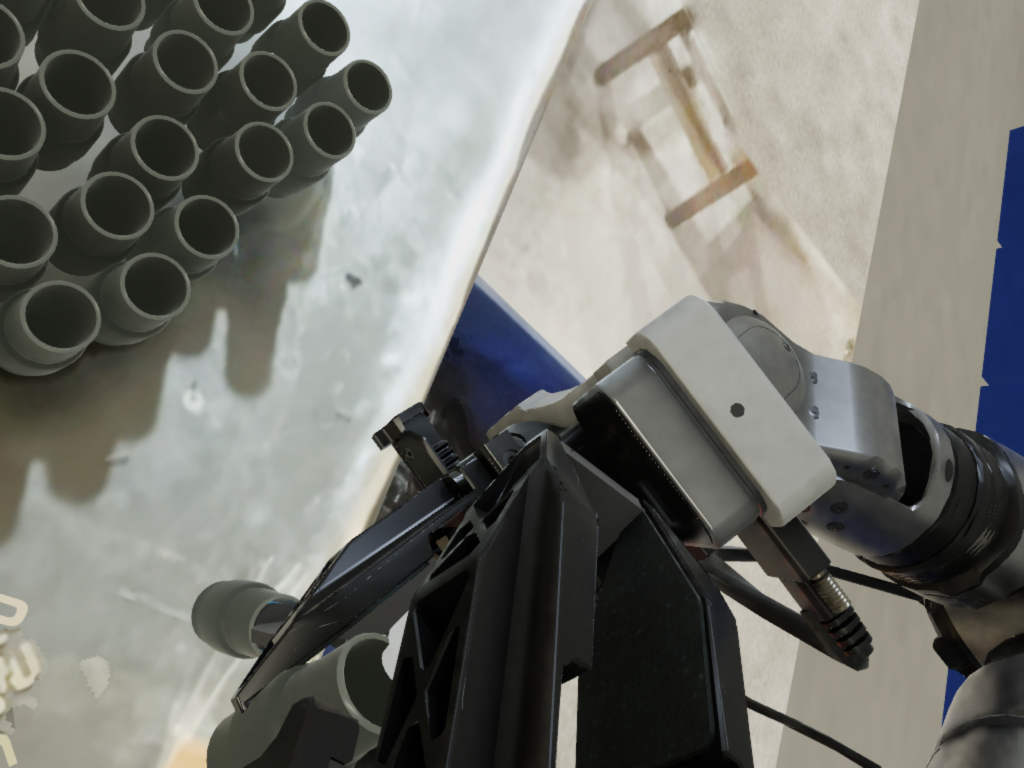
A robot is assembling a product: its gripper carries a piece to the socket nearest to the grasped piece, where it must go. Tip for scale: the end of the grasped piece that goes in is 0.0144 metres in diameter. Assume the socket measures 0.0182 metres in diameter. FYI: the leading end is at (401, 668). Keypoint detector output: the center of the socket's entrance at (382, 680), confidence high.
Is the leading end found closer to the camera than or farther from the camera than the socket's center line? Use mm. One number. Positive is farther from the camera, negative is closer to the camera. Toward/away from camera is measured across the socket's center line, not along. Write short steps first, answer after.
Leading end at (401, 668), socket at (382, 680)
Gap along the axis ≈ 4.4 mm
Pushed straight in, it lands at (388, 677)
Its miss has a component of 6.5 px farther from the camera
Scale that way ≈ 3.75 px/mm
Offset = 6.5 / 3.75 = 1.7 mm
Answer: 1.7
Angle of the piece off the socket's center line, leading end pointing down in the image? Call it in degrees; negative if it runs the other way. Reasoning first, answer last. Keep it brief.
Leading end at (401, 668)
50 mm back along its center line: (571, 503)
If it were straight, that would be at (579, 557)
The difference has a component of 51.8 px up in the image
At about 5.65 px/mm, that's 51.8 / 5.65 = 9.2 mm
Its tail end leans asin(9.2 / 50) = 11° that way, so its leading end points down in the image
Answer: 11
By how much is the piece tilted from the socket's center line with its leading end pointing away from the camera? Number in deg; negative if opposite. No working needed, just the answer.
-12
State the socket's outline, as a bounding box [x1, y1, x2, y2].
[344, 636, 418, 727]
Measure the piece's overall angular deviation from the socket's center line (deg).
16
